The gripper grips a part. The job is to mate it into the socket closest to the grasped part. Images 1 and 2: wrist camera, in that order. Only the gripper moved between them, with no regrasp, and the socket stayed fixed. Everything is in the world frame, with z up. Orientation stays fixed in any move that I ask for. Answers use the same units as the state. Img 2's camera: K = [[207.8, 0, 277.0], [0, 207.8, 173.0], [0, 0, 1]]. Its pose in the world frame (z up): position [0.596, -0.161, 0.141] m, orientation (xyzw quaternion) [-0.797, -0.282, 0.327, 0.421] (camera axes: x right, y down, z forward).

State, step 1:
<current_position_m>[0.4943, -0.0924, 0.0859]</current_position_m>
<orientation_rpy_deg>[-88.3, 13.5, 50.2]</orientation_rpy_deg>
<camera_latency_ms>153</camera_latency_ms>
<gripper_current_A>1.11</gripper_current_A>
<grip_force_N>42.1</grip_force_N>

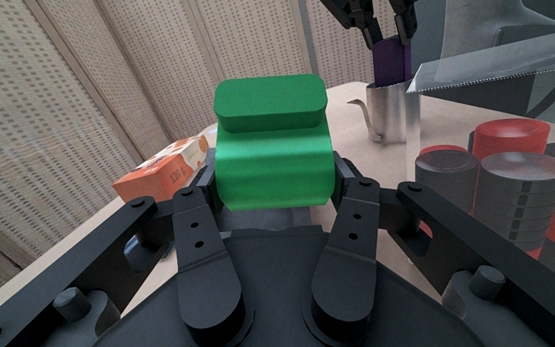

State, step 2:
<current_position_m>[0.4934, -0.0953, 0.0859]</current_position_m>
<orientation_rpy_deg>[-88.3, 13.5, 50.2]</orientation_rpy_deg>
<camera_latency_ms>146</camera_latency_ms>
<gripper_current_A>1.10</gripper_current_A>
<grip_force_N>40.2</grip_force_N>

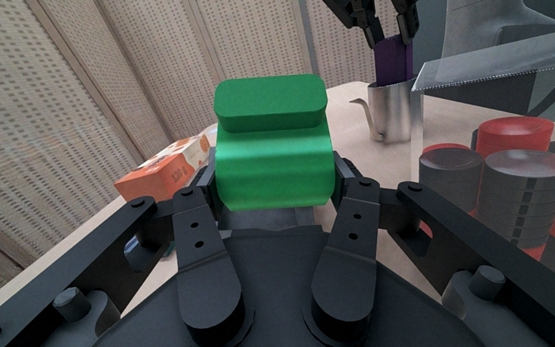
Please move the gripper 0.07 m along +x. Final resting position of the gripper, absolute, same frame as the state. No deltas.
[0.5634, -0.0953, 0.0859]
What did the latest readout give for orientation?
[-88.3, 13.5, 50.2]
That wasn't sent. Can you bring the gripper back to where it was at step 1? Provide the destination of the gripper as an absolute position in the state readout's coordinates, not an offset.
[0.4943, -0.0924, 0.0859]
